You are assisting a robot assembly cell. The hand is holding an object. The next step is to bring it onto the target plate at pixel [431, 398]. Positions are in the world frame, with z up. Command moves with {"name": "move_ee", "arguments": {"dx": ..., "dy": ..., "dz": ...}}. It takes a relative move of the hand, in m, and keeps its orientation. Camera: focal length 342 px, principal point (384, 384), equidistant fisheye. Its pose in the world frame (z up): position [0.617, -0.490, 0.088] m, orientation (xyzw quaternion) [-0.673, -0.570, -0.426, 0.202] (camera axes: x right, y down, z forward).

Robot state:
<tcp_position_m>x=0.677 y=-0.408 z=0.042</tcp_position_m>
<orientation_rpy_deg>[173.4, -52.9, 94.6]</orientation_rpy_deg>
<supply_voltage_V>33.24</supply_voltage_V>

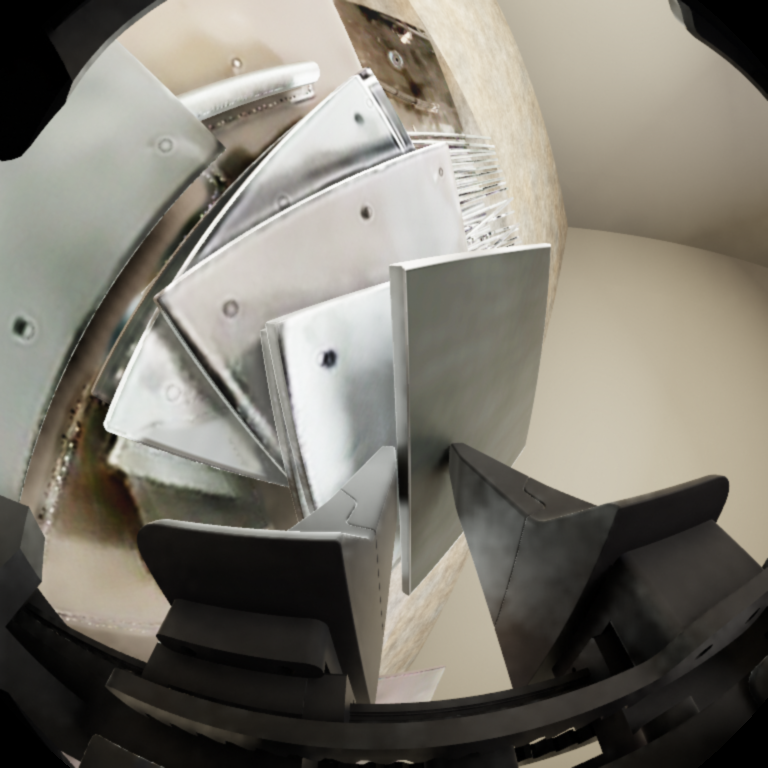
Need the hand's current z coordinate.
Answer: 0.042

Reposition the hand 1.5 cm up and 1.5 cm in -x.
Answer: {"name": "move_ee", "arguments": {"dx": -0.015, "dy": 0.000, "dz": 0.015}}
